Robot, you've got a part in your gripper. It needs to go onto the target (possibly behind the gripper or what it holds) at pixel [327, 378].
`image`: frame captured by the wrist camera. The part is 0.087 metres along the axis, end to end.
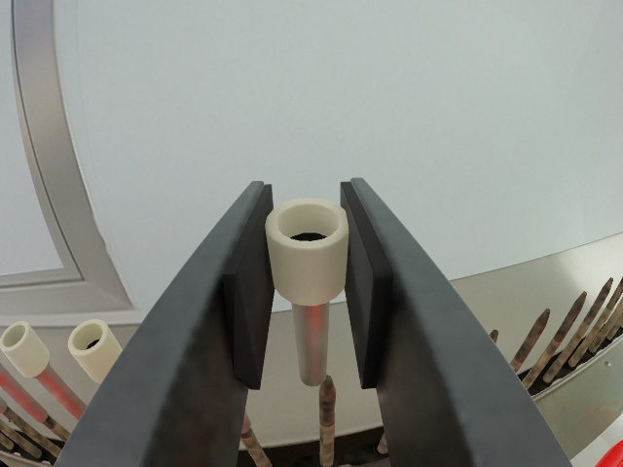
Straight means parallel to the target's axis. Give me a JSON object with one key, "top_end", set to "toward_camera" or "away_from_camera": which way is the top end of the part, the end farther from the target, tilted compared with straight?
{"top_end": "toward_camera"}

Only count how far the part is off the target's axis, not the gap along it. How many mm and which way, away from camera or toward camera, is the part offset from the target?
4 mm toward the camera.

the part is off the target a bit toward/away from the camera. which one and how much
toward, 4 mm

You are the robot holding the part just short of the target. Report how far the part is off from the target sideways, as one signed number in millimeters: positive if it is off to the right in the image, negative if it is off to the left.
-7 mm
